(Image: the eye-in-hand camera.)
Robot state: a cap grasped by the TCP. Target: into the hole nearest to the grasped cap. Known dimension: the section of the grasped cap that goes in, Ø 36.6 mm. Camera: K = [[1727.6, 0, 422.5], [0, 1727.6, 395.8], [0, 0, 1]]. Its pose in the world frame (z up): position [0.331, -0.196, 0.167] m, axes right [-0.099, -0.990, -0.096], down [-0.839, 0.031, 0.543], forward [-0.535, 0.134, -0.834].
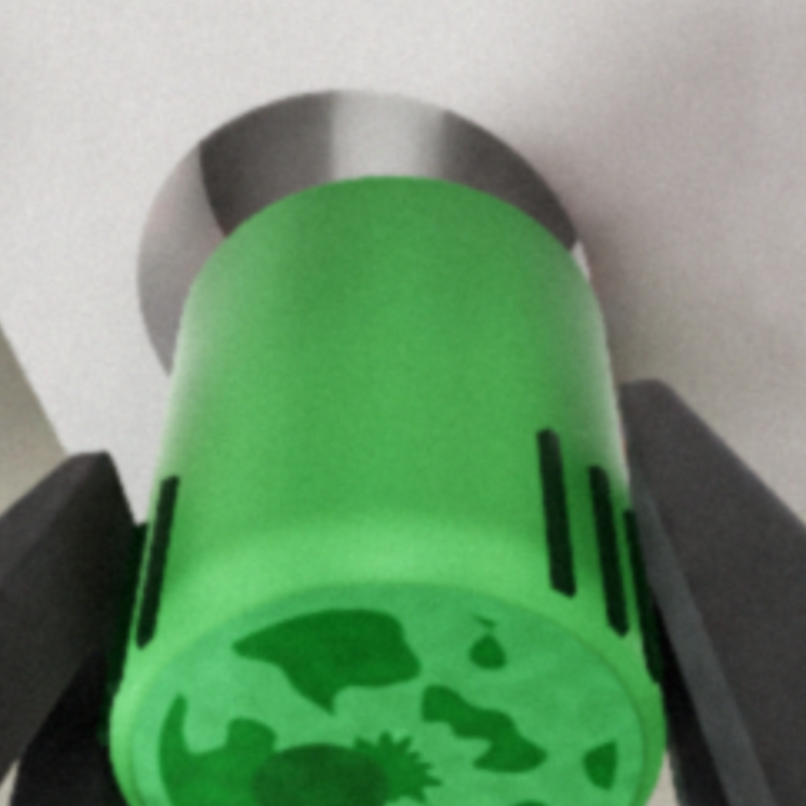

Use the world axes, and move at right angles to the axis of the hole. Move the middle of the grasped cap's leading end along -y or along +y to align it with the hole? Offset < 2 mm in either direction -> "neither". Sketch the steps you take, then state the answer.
Move right ≈ -3.6 mm, along [-0.30, -0.95, 0.00]
Move to the far side ≈ -2.0 mm, along [-0.95, 0.30, 0.00]
y: -3.6 × -0.95 + -2.0 × 0.3 = 2.8 mm
Answer: +y

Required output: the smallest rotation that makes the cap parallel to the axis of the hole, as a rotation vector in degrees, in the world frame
[-5, 6, 0]

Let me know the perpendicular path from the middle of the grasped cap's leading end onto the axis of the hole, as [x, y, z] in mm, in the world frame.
[3.0, 2.8, 0.0]

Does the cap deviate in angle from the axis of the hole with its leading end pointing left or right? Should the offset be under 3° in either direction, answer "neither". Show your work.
Leading end at (392, 356)
30 mm back along its center line: (389, 603)
If it were straight, that would be at (345, 575)
The difference has a component of 49.6 px right
At about 13.86 px/mm, that's 49.6 / 13.86 = 3.6 mm
Its tail end leans asin(3.6 / 30) = 7° that way, so its leading end points left
Answer: left

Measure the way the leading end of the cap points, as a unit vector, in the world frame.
[0.10, 0.09, -0.99]

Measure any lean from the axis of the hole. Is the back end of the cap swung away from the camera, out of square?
Yes

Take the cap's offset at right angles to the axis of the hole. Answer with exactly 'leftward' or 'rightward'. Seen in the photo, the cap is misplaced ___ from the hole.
rightward

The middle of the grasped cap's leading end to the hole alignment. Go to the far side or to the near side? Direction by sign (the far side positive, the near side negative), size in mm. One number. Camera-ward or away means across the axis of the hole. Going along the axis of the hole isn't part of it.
-2.0

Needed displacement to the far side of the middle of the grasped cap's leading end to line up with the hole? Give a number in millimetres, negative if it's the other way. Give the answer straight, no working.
-2.0
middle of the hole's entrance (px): (361, 303)
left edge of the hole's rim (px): (138, 251)
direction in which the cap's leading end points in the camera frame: [-0.01, -0.62, 0.79]
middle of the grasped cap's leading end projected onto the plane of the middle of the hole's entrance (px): (397, 331)
